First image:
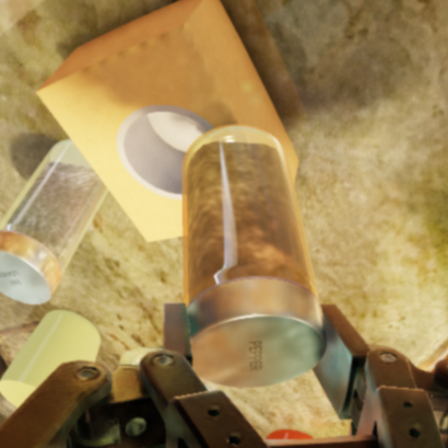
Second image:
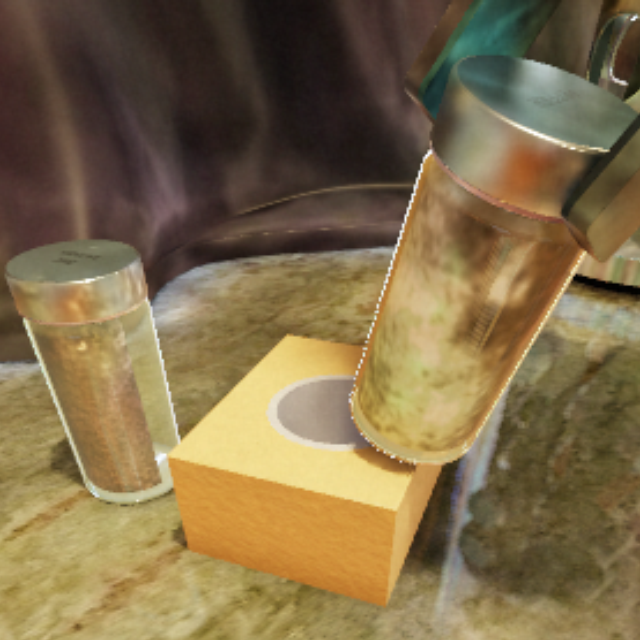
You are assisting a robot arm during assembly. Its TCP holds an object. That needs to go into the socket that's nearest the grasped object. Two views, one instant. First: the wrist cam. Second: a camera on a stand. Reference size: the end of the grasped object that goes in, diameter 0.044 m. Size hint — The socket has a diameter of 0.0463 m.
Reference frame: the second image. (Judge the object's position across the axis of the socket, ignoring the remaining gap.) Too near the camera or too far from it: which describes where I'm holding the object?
Too near the camera.
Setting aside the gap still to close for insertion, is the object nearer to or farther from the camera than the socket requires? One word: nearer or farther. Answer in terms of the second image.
nearer
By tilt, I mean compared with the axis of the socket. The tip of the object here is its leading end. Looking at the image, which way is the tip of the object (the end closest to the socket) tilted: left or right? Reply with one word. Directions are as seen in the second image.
left
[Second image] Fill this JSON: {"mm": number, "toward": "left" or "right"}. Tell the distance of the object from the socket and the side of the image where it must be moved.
{"mm": 25.6, "toward": "left"}
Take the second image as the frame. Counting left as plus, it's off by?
-25.6 mm
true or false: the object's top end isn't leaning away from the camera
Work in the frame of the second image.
true
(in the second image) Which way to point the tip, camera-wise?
Toward the camera.
